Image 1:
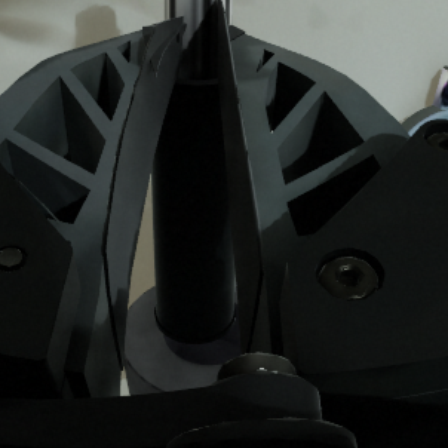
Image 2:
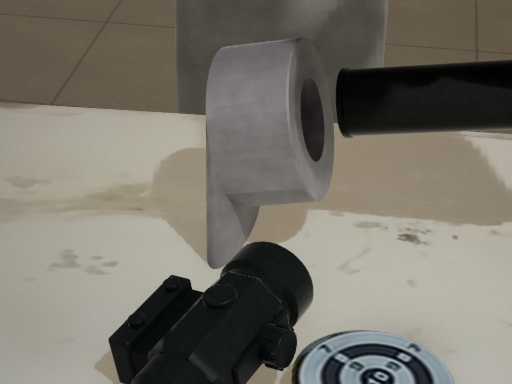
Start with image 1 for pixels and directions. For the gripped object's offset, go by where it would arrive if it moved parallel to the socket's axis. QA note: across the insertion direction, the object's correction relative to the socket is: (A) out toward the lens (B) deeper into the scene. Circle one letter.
B
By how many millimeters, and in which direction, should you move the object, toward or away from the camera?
2.6 mm away from the camera
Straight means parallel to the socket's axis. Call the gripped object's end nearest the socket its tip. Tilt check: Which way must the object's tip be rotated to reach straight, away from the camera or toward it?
The tip must be rotated 2° away from the camera.
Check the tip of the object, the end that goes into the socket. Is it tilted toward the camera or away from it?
Toward the camera
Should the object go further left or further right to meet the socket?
right
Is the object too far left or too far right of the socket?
left
